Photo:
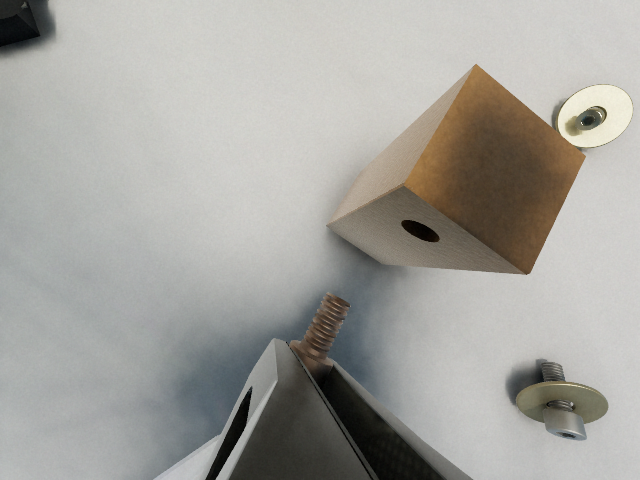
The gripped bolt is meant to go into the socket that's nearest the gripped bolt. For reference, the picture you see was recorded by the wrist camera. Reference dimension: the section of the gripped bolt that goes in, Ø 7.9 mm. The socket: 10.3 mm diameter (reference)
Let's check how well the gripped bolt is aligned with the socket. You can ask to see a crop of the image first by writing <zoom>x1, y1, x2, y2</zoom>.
<zoom>280, 160, 510, 390</zoom>
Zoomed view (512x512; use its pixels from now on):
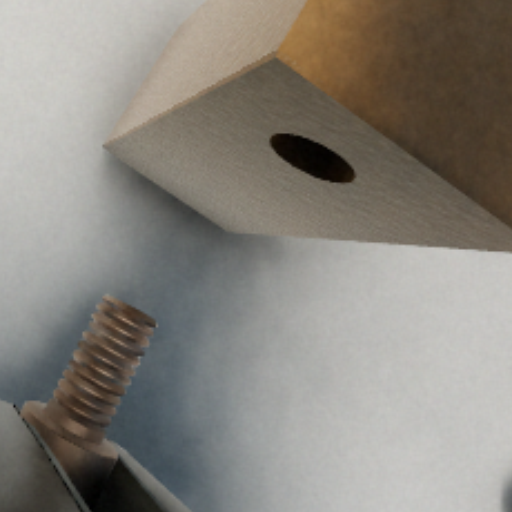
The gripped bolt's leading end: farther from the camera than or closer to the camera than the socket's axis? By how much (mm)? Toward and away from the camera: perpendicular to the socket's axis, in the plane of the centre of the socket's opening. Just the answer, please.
7.4 mm farther
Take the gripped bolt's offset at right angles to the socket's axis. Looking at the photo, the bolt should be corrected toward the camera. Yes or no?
Yes
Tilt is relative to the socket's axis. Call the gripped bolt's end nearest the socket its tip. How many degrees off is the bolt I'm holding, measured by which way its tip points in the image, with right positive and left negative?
-5°
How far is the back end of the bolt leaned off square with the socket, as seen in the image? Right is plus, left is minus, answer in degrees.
5°
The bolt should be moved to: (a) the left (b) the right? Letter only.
b
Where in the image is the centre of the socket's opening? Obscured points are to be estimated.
(311, 158)
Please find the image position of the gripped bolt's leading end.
(131, 306)
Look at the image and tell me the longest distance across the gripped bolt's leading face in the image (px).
64
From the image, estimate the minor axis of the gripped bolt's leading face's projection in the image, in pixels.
1
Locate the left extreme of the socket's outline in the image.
(270, 137)
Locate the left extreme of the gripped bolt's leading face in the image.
(103, 291)
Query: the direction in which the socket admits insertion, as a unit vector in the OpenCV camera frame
[0.53, -0.83, 0.15]
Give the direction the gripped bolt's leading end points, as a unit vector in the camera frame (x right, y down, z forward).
[0.46, -0.87, 0.17]
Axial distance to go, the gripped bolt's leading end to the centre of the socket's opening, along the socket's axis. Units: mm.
25.4 mm
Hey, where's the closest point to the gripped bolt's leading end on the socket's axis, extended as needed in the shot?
(201, 350)
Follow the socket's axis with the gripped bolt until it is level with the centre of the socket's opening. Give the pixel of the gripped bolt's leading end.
(231, 140)
